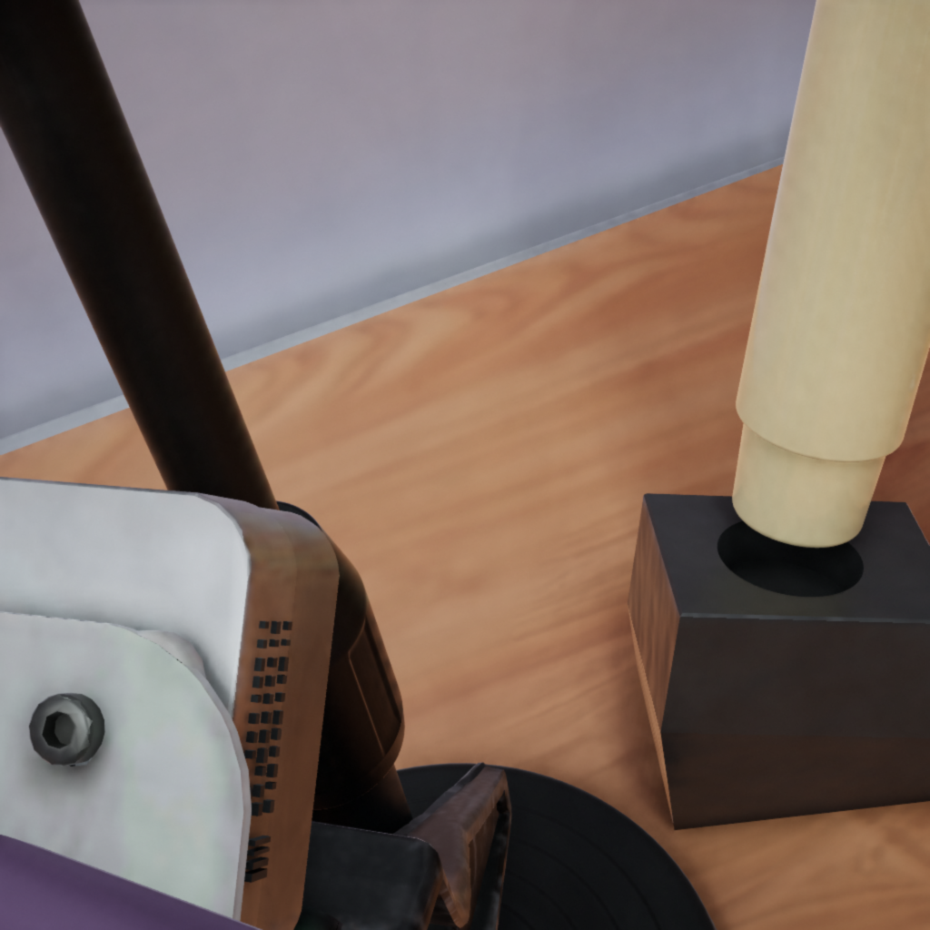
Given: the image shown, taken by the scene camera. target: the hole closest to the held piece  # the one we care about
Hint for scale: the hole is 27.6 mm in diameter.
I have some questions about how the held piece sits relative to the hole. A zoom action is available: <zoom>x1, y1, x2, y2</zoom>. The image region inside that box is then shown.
<zoom>350, 70, 930, 650</zoom>
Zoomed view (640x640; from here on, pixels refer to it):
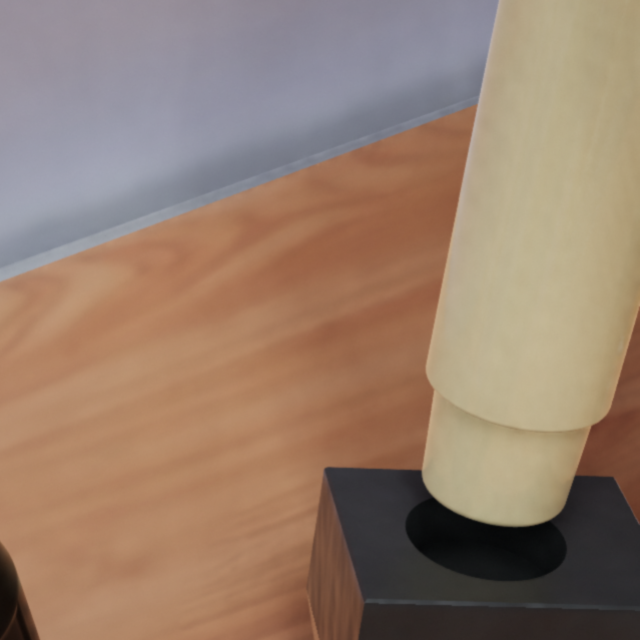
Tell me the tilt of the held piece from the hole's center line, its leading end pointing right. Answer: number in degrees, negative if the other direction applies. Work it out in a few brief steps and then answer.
Leading end at [492, 490]
50 mm back along its center line: [555, 228]
If it were straight, that would be at [544, 226]
The difference has a component of 11.0 px right
At about 6.31 px/mm, that's 11.0 / 6.31 = 1.7 mm
Its back end leans asin(1.7 / 50) = 2° that way, so its leading end points left
Final answer: -2
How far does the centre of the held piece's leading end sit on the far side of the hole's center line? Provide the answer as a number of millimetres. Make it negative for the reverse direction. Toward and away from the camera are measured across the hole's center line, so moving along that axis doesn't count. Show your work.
Leading end at [492, 490], hole at [485, 535]
Gap along the axis ≈ 4.3 mm
Pushed straight in, it lands at [488, 511]
Its miss has a component of 24.2 px farther from the camera
Scale that way ≈ 2.94 px/mm
Offset = 24.2 / 2.94 = 8.2 mm
Final answer: 8.2
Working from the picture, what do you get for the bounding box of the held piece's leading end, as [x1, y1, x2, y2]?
[420, 453, 564, 530]
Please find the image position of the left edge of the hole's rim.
[405, 519]
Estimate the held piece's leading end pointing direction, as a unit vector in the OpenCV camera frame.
[-0.11, 0.86, 0.50]
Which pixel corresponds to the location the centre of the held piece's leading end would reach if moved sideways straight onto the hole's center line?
[490, 514]
